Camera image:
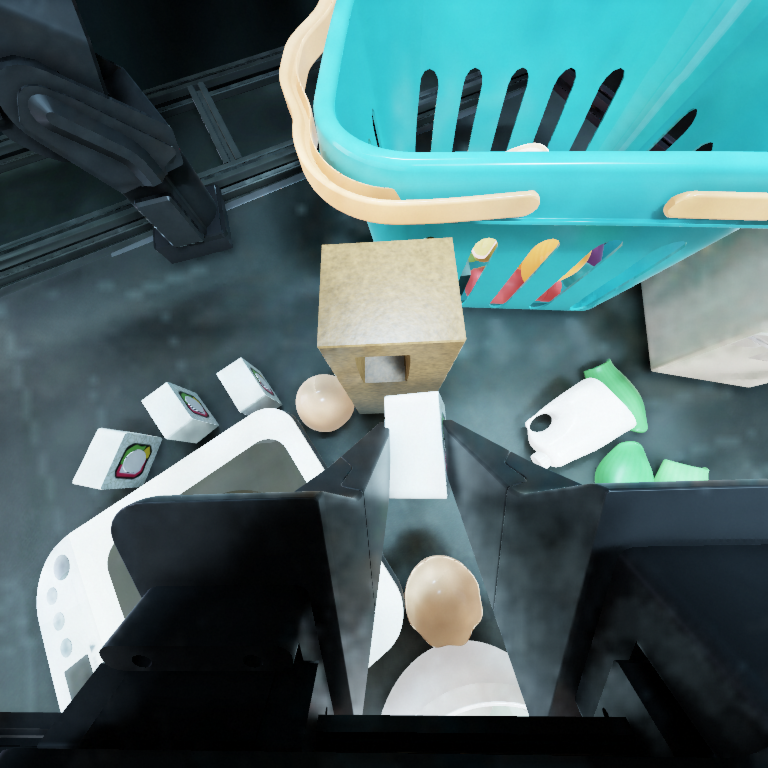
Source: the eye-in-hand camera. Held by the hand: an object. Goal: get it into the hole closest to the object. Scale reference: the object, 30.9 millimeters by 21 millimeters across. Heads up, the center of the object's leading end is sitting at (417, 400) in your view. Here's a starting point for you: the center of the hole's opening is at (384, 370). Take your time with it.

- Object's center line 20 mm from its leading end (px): (420, 449)
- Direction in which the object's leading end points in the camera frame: [-0.03, -0.97, 0.26]
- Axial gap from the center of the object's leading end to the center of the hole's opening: 14.8 mm
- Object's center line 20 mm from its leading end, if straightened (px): (420, 449)
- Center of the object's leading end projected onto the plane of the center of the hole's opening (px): (414, 367)
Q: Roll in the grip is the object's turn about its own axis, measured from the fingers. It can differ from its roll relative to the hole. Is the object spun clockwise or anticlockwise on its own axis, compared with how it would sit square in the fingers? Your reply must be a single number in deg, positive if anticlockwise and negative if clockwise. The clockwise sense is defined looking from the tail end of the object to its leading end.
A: +13
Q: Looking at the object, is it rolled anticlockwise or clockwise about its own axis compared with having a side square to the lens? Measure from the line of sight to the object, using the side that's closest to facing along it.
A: Anticlockwise
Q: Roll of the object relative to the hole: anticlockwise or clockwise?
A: Anticlockwise
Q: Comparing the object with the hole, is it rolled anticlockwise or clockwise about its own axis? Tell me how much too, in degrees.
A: 14° anticlockwise
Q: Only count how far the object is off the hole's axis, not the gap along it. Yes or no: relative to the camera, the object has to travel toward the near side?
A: No
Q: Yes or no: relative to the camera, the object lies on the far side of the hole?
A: No
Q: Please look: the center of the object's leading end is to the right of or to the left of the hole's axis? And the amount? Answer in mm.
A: 13.5 mm right
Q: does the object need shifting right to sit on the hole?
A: no
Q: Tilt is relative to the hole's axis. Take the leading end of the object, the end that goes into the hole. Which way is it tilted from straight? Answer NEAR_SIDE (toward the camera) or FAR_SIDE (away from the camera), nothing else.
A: NEAR_SIDE
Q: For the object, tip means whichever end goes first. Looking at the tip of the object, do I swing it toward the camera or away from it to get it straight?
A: Away
